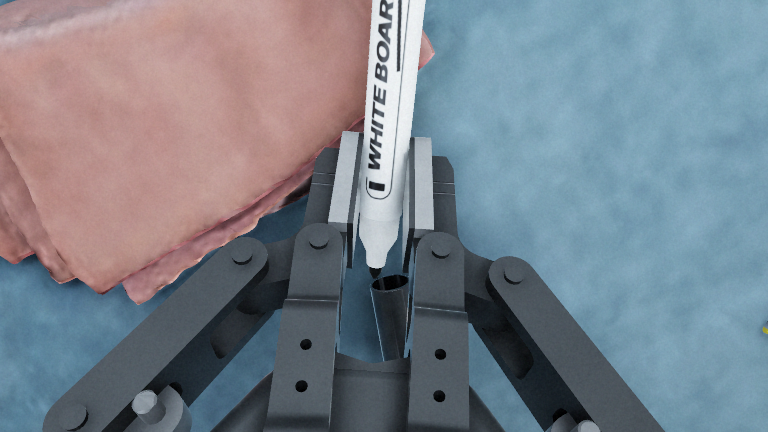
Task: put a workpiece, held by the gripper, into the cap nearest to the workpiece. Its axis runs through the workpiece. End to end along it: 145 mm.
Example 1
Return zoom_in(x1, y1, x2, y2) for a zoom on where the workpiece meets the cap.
zoom_in(310, 150, 460, 300)
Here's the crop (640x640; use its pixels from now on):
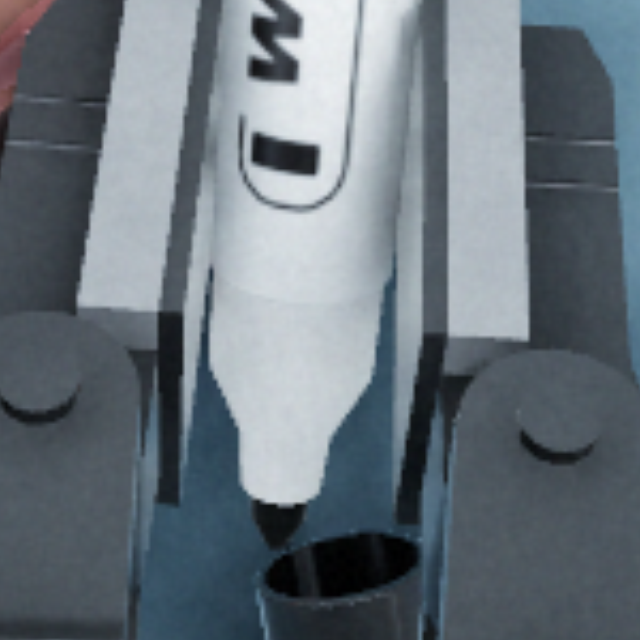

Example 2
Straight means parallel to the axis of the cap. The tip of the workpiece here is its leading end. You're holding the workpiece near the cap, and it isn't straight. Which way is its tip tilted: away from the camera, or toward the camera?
away

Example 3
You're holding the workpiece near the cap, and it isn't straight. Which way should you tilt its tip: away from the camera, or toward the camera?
toward

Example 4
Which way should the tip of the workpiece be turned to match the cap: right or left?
Right

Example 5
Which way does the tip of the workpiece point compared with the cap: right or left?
Left

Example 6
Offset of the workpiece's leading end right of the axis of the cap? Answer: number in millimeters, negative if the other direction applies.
-5.1

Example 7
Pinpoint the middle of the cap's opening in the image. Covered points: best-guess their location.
[342, 565]

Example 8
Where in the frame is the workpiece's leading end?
[275, 544]

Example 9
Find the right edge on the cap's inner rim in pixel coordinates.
[420, 551]

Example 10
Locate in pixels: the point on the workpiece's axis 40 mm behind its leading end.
[315, 94]

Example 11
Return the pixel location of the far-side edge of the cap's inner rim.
[336, 537]

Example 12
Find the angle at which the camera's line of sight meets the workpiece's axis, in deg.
55.6°

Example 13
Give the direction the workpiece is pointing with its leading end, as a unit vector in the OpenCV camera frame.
[-0.08, 0.88, 0.47]

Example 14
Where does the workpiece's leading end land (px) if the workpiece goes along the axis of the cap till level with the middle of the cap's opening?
[283, 584]

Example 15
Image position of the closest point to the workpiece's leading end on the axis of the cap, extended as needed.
[335, 526]
